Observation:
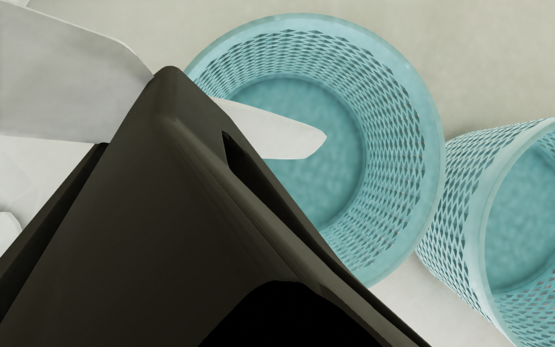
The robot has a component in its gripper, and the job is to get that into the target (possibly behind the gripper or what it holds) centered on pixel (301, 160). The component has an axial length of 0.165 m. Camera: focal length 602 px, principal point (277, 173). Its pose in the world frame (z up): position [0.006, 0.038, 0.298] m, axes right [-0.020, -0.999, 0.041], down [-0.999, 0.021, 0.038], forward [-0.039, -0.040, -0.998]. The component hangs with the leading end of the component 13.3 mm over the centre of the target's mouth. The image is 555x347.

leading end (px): (316, 145)
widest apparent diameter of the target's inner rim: 282 px
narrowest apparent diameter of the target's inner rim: 278 px
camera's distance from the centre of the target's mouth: 18.8 cm
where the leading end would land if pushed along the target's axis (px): (311, 146)
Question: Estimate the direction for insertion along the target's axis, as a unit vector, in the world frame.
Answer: [0.00, 0.00, -1.00]
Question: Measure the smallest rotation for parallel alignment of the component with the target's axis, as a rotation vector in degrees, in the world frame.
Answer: [23, -3, 0]
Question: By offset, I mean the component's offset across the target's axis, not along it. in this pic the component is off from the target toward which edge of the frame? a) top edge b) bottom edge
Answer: a
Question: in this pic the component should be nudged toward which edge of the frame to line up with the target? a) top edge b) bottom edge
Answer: b
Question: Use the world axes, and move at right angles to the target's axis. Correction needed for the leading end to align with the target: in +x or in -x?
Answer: -x
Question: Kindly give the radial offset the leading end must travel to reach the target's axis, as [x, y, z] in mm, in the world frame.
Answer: [-4.4, 3.3, 0.0]
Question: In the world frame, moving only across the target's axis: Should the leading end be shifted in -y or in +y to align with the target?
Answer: +y
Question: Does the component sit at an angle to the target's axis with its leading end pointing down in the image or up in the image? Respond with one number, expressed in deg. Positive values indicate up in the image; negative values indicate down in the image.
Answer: -3
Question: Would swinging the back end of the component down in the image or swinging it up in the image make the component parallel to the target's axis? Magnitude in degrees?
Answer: down, 3°
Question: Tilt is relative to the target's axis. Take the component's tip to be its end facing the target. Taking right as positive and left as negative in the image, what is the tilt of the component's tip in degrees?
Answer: 23°
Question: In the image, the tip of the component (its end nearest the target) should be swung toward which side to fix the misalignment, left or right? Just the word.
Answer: left
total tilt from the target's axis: 23°
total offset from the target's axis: 5.5 mm
